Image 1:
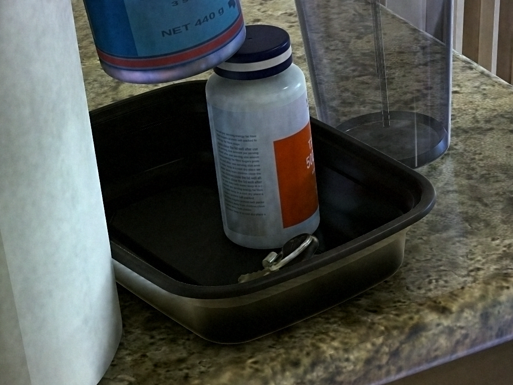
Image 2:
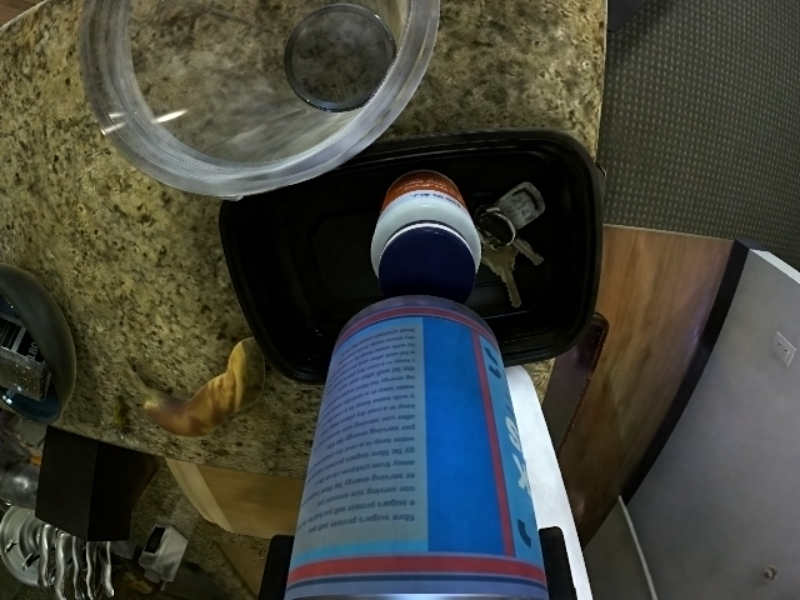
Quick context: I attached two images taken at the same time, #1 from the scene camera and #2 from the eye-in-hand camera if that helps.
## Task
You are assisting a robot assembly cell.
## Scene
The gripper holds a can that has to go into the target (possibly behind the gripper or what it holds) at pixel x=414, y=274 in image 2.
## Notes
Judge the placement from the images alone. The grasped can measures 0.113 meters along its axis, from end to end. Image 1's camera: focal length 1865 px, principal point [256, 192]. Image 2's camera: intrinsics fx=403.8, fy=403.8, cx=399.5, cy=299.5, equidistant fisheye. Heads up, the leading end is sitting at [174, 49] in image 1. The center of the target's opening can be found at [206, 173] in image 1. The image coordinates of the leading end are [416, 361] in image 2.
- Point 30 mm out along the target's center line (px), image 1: [199, 119]
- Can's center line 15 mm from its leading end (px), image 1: [167, 22]
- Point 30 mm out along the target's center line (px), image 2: [414, 299]
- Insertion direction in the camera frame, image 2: [0.04, -0.48, 0.88]
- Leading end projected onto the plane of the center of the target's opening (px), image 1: [191, 178]
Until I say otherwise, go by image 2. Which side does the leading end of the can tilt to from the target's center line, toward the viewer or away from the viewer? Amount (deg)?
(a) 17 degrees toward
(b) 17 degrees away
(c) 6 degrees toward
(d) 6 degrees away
c
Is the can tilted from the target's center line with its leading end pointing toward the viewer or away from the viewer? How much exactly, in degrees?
6 degrees toward
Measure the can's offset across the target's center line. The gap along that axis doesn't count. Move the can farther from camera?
No
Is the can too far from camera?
Yes
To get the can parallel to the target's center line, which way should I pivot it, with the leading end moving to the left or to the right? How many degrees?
1 degree right
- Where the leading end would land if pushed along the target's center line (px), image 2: [416, 288]
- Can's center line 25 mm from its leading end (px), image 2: [416, 405]
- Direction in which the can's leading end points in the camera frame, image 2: [0.02, -0.57, 0.82]
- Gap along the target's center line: 70.4 mm
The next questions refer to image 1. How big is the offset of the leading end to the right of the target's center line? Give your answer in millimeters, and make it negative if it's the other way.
-7.8
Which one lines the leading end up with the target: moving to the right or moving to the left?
Right
